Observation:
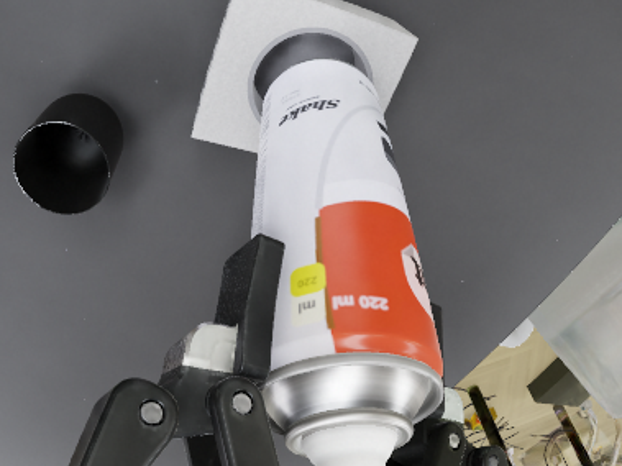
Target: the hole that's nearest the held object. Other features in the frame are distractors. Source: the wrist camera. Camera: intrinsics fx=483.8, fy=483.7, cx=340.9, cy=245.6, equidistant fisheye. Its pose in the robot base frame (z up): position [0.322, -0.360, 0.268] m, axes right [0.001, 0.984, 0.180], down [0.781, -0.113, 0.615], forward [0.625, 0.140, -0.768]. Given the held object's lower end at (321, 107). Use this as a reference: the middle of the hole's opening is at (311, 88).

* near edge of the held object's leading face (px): (301, 60)
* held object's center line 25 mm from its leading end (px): (323, 138)
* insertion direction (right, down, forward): [-0.18, -0.61, 0.77]
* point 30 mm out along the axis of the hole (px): (320, 112)
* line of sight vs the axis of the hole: 21°
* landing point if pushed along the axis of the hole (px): (318, 102)
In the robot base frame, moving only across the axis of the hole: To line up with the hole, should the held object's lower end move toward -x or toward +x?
-x
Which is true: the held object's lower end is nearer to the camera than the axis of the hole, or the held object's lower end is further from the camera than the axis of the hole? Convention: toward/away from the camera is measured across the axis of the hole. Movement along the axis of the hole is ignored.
further
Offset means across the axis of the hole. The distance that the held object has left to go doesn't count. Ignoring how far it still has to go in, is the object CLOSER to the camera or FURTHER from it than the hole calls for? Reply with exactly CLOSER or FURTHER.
FURTHER
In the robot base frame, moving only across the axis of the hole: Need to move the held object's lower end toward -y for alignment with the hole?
yes
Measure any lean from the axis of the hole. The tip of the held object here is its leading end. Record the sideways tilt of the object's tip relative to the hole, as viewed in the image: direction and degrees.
Right, 8°
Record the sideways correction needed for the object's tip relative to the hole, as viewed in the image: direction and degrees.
Left, 8°
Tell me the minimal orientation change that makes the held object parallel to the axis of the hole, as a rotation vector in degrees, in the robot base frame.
[-6, -9, 0]
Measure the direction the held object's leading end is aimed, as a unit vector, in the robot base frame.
[-0.16, 0.10, -0.98]
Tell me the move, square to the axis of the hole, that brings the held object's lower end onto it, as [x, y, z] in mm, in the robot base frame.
[-7.2, -3.4, 0.0]
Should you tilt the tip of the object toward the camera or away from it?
away
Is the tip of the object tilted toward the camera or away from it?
toward
